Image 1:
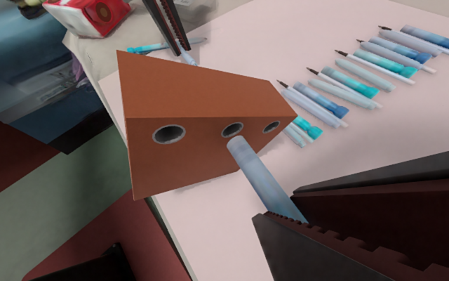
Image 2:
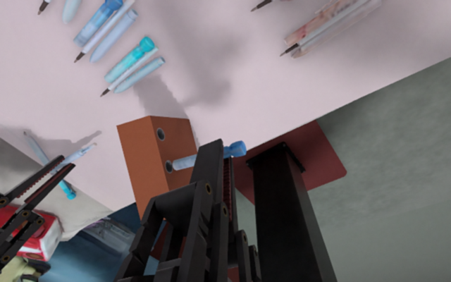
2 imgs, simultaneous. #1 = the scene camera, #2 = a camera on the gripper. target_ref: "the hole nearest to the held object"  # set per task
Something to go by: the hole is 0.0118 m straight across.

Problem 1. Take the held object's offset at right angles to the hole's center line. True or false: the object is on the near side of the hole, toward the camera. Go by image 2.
False
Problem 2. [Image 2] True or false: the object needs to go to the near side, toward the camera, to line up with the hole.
True
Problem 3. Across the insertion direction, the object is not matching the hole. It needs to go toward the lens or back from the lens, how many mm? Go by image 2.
Toward the lens, 2 mm.
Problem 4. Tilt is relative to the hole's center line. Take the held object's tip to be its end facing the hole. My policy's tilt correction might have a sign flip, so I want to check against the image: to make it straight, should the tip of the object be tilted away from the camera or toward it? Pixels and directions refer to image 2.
The tip should be tilted toward the camera.
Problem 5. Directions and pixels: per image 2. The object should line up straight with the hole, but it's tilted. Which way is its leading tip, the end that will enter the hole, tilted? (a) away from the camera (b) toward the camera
a
